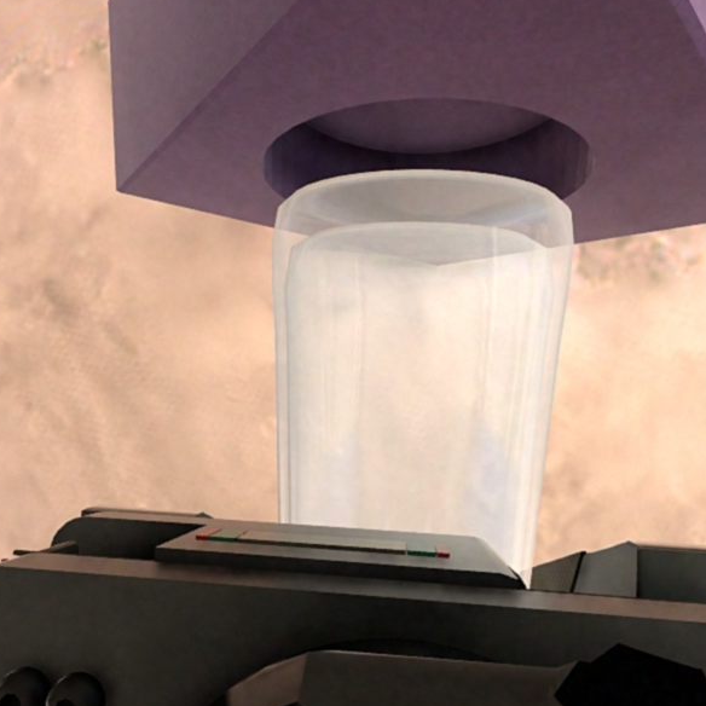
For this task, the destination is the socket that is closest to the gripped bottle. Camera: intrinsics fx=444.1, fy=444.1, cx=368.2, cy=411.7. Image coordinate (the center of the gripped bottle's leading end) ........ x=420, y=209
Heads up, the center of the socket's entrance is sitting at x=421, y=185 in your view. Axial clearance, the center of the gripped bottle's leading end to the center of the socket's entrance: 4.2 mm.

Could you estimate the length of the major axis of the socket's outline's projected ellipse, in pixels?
331 px
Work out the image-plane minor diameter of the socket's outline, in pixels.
130 px
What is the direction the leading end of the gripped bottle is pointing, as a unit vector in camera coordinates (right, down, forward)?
[0.03, -0.98, -0.22]
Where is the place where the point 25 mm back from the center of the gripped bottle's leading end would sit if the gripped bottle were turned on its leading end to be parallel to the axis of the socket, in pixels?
x=415, y=313
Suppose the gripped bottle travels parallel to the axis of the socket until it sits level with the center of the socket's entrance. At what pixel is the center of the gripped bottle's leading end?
x=421, y=191
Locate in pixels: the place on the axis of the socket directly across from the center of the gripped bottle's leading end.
x=420, y=204
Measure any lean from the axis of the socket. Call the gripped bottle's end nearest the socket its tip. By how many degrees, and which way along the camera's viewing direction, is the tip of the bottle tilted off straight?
5° toward the camera
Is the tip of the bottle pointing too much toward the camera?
Yes
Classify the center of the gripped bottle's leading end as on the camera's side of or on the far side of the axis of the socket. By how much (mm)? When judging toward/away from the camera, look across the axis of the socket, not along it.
Far side, 3.5 mm
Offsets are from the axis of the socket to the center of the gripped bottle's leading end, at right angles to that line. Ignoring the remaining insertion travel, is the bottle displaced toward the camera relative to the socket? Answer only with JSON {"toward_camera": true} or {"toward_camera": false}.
{"toward_camera": false}
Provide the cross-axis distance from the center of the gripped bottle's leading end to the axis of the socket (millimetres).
3.5 mm
